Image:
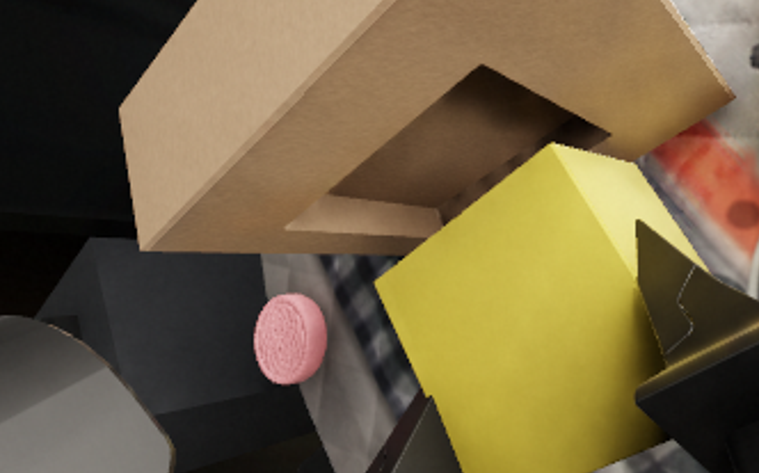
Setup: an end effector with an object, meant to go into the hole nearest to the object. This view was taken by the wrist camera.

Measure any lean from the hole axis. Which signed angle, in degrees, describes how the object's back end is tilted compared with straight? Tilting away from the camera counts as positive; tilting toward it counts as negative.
+3.0°
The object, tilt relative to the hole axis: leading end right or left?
left
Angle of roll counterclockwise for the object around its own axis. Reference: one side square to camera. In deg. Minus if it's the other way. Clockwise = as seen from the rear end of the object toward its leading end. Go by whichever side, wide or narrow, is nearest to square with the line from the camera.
24.8
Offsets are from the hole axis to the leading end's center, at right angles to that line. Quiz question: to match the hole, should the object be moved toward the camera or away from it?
Toward it
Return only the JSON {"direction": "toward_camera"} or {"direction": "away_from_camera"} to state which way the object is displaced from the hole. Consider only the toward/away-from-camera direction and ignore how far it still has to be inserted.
{"direction": "away_from_camera"}
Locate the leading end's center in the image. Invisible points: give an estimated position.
[514, 217]
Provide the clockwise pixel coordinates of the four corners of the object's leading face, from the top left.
[371, 282], [550, 140], [634, 162], [493, 261]
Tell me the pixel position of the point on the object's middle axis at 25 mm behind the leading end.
[561, 298]
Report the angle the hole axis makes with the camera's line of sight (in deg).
66.3
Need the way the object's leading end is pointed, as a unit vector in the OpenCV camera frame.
[-0.47, -0.83, 0.30]
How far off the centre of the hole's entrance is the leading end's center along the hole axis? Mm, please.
7.6 mm
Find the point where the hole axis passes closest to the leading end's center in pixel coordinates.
[473, 205]
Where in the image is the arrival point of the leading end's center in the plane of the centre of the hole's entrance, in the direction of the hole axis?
[504, 193]
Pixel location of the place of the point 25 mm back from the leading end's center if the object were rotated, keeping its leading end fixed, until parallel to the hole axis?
[551, 302]
